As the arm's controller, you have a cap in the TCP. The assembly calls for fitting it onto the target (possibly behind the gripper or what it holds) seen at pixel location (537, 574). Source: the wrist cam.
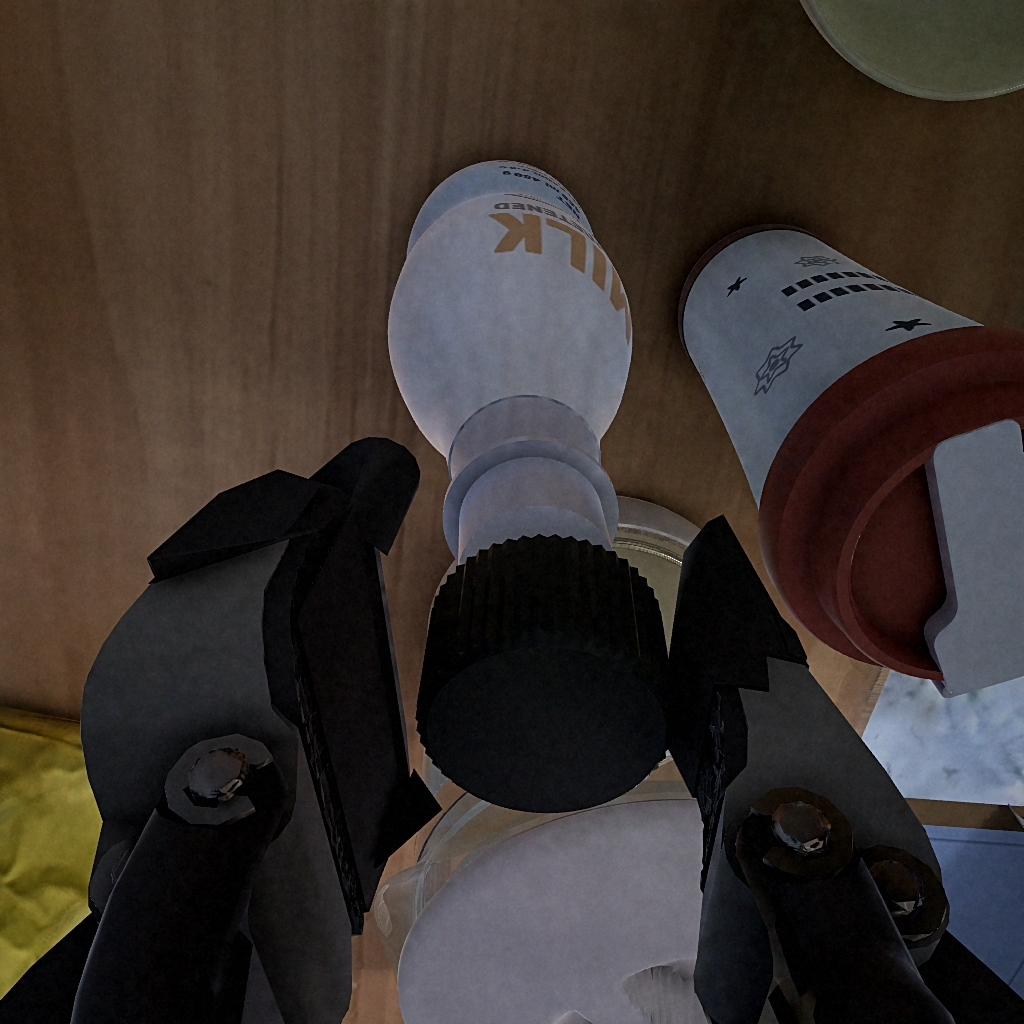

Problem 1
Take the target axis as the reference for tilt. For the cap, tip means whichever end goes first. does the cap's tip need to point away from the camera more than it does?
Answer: yes
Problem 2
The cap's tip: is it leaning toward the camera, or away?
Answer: toward
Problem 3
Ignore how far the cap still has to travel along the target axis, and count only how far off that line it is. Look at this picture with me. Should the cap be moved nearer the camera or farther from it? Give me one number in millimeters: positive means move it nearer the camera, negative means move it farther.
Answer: -8 mm
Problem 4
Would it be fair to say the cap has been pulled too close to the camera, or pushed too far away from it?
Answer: pulled
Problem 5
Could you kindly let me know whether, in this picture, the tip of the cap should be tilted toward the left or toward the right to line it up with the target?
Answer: The tip should be tilted toward the left.
